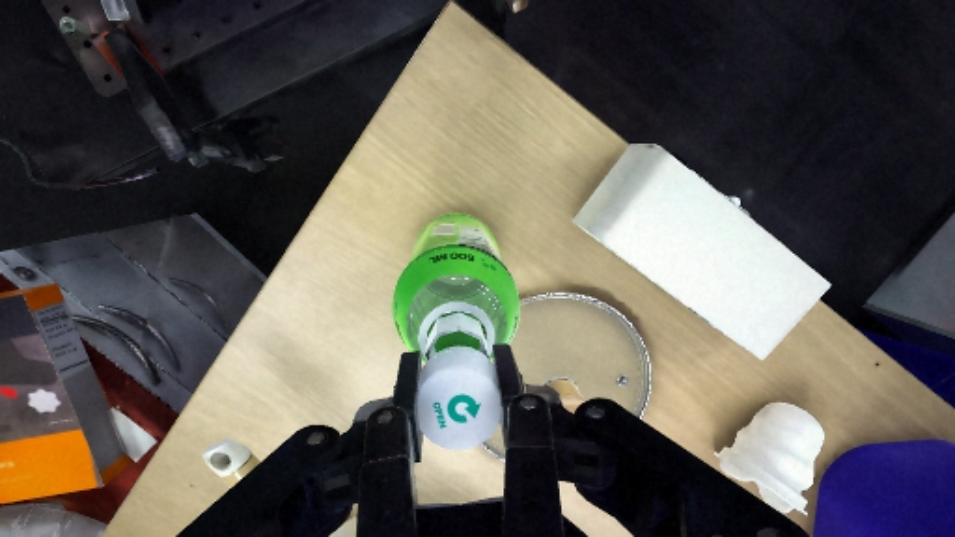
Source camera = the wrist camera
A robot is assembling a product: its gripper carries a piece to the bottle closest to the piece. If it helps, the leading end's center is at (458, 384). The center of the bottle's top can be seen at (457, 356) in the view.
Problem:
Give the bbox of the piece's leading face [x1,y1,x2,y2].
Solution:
[418, 345, 498, 421]
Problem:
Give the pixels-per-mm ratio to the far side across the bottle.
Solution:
2.4
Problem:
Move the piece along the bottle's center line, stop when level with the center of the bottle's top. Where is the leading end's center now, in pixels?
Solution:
(458, 373)
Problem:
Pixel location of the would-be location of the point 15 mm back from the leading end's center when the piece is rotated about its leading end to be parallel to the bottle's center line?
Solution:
(459, 405)
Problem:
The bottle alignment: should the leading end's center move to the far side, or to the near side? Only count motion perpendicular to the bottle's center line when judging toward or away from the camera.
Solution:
near side
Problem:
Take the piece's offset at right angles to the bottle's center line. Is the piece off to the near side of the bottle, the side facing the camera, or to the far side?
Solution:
far
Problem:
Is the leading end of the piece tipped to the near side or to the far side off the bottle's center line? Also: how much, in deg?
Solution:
4.7° to the far side
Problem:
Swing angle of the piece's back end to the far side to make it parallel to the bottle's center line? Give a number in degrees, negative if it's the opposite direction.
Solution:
4.7
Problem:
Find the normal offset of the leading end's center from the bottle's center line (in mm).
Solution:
6.9
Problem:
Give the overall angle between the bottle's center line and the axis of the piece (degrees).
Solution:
4.7
